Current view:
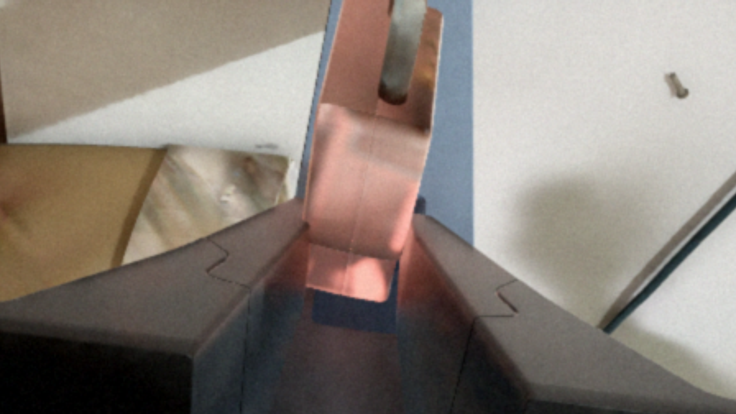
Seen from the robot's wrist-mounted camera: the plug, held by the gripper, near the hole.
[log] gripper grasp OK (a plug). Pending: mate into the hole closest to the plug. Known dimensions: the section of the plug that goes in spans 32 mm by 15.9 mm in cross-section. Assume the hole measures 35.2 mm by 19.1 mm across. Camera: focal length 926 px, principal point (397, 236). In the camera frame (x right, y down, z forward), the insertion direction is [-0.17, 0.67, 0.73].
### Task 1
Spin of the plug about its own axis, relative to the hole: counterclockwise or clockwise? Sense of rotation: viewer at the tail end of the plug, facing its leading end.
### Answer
clockwise
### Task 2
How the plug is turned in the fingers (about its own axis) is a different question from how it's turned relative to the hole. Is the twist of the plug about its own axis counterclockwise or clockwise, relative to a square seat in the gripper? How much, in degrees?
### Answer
2° clockwise
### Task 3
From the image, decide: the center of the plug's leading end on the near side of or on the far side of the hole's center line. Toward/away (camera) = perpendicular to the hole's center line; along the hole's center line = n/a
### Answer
near side
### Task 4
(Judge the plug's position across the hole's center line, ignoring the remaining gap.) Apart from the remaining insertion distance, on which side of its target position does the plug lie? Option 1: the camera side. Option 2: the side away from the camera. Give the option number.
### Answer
1
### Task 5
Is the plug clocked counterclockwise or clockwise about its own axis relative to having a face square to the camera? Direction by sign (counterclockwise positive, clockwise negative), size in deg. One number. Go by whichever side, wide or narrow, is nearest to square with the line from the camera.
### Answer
1
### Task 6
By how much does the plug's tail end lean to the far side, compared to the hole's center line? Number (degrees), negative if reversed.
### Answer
0
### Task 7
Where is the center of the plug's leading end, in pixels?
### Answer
(349, 253)
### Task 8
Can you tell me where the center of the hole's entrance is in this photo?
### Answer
(372, 254)
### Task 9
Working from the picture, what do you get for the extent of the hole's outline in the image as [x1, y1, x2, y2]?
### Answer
[310, 180, 426, 339]
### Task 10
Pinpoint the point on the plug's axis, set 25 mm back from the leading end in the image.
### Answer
(371, 148)
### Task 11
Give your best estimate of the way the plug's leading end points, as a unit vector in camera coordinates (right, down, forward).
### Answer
[-0.17, 0.67, 0.72]
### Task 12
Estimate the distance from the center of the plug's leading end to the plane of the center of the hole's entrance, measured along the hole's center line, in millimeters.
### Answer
4.8
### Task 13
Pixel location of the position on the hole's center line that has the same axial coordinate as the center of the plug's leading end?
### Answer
(377, 237)
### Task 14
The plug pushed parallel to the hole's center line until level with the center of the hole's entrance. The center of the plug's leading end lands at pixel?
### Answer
(346, 270)
